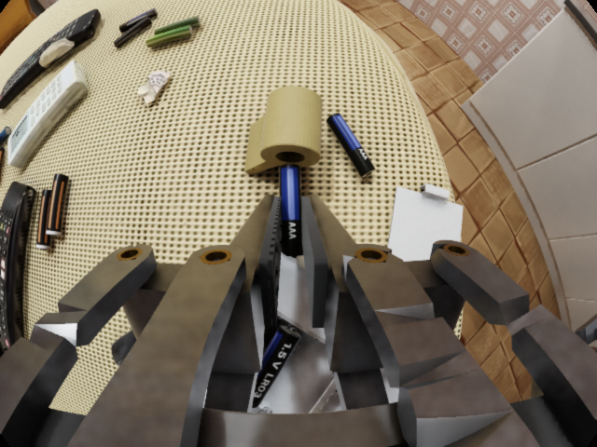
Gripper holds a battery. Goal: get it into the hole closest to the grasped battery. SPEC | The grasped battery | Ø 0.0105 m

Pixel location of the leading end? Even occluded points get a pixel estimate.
[289, 166]

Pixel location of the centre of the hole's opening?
[290, 157]

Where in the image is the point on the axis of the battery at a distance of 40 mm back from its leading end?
[292, 249]

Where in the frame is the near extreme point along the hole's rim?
[290, 151]

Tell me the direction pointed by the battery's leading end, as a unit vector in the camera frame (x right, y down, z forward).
[-0.04, -0.99, 0.13]

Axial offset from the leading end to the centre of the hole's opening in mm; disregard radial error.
4.1 mm

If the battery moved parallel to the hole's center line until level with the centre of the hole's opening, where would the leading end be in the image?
[290, 159]

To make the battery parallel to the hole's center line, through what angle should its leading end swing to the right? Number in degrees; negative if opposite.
6

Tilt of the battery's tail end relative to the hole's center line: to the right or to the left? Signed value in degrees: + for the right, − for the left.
6

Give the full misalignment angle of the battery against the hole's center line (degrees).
6°
